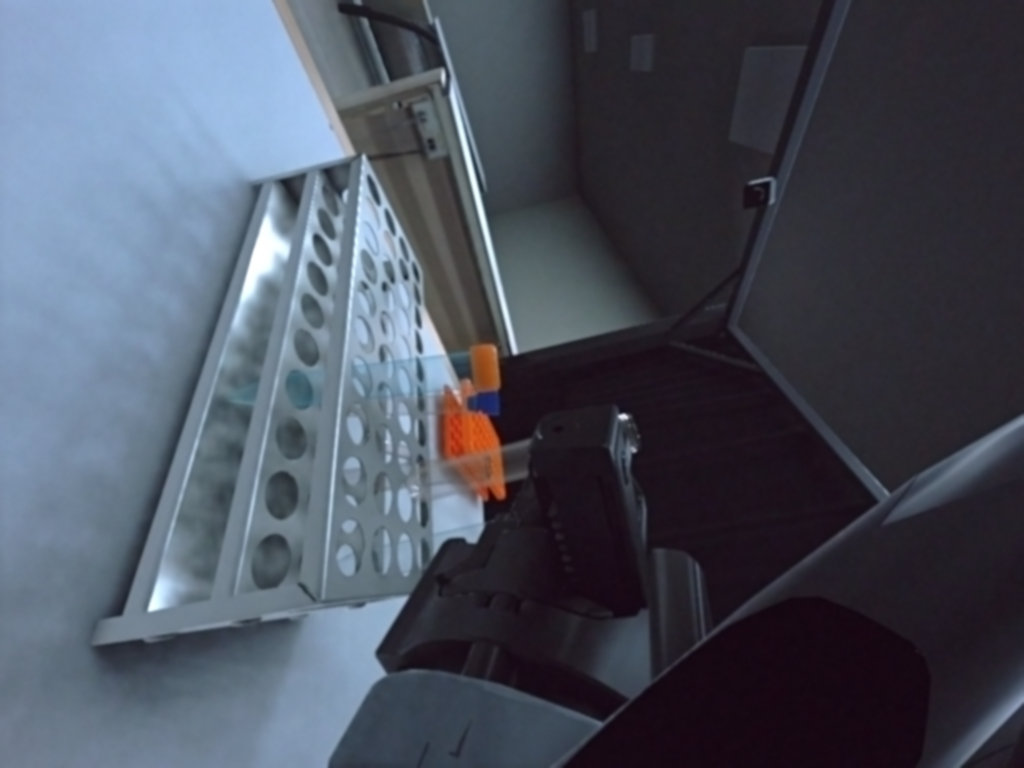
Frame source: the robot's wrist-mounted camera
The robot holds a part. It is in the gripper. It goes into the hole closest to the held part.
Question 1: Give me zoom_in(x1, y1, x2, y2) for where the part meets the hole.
zoom_in(340, 410, 520, 590)
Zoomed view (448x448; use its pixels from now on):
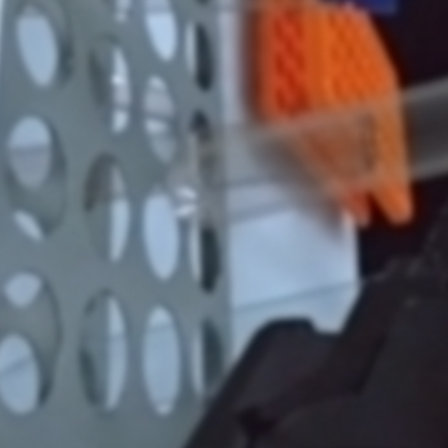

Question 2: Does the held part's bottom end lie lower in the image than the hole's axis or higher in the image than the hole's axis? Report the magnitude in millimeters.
0 mm

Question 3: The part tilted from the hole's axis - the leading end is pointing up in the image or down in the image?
down

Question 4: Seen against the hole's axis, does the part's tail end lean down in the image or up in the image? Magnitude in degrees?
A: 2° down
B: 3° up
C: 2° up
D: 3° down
B

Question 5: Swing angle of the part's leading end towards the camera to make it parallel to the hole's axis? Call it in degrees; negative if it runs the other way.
4
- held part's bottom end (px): (171, 193)
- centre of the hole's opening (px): (109, 207)
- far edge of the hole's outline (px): (131, 202)
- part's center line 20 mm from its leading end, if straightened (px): (280, 173)
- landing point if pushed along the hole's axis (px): (113, 204)
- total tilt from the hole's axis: 5°
